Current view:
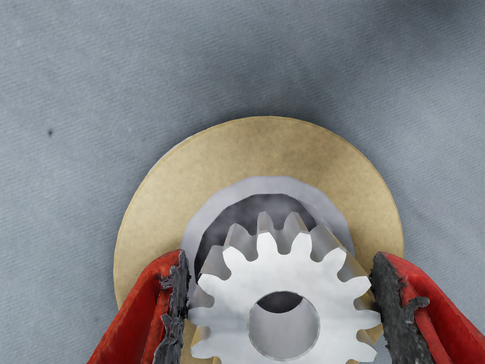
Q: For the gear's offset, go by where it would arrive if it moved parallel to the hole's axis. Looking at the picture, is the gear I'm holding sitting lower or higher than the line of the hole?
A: lower
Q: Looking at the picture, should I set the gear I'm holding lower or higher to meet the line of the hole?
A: higher
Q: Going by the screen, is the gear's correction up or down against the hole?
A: The correction is up on the screen.
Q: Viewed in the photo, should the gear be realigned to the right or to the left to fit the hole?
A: Left
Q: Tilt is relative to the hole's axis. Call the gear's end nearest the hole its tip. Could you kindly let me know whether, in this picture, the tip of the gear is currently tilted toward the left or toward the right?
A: The tip is tilted toward the right.
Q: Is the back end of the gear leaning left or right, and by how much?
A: Left, 13.0°
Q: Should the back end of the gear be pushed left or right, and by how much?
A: Right, 13.0°
